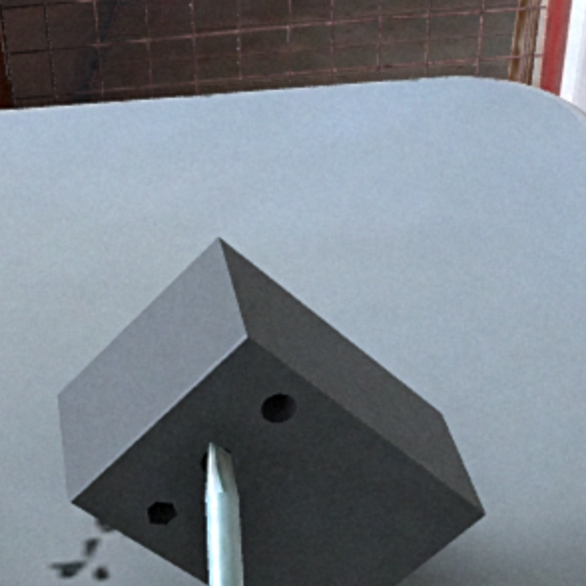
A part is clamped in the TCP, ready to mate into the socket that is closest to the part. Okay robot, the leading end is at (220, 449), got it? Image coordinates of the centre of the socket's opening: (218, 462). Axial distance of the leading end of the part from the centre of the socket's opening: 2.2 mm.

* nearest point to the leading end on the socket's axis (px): (220, 469)
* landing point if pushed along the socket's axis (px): (218, 442)

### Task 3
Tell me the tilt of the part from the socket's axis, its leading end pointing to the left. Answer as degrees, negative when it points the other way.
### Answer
-8

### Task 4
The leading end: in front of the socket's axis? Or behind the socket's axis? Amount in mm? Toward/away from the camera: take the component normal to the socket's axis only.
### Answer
4.8 mm in front

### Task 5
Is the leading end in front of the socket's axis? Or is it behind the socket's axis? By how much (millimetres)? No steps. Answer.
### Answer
4.8 mm in front
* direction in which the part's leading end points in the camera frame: [-0.03, -0.78, 0.62]

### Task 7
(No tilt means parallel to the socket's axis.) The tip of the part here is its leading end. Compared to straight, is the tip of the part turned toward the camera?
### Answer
Yes

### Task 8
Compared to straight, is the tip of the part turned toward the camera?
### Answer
Yes

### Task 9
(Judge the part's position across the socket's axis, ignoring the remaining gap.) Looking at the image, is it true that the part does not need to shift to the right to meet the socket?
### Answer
Yes
